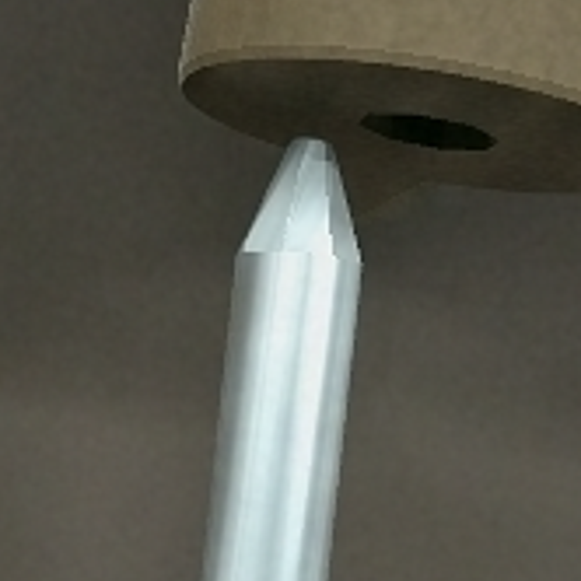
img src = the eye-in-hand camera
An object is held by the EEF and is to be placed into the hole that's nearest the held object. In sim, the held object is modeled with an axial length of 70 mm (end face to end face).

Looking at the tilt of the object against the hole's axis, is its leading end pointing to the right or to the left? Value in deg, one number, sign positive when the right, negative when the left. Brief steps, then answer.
Leading end at (311, 140)
20 mm back along its center line: (274, 483)
If it were straight, that would be at (248, 479)
The difference has a component of 26.1 px to the right
At about 17.13 px/mm, that's 26.1 / 17.13 = 1.5 mm
Its rear end leans asin(1.5 / 20) = 4° that way, so its leading end points to the left
Answer: -4

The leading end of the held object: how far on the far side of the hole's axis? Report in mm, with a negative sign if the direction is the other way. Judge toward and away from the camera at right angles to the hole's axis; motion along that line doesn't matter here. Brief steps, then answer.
Leading end at (311, 140), hole at (428, 132)
Gap along the axis ≈ 2.2 mm
Pushed straight in, it lands at (318, 102)
Its miss has a component of 10.9 px nearer to the camera
Scale that way ≈ 3.73 px/mm
Offset = 10.9 / 3.73 = 2.9 mm
Answer: -2.9

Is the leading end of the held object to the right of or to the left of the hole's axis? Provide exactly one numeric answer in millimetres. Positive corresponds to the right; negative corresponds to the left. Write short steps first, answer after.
Leading end at (311, 140), hole at (428, 132)
Gap along the axis ≈ 2.2 mm
Pushed straight in, it lands at (318, 102)
Its miss has a component of 113.3 px to the left
Scale that way ≈ 17.08 px/mm
Offset = 113.3 / 17.08 = 6.6 mm
Answer: -6.6
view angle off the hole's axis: 78°
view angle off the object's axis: 79°
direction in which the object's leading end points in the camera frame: [0.11, -0.99, -0.04]
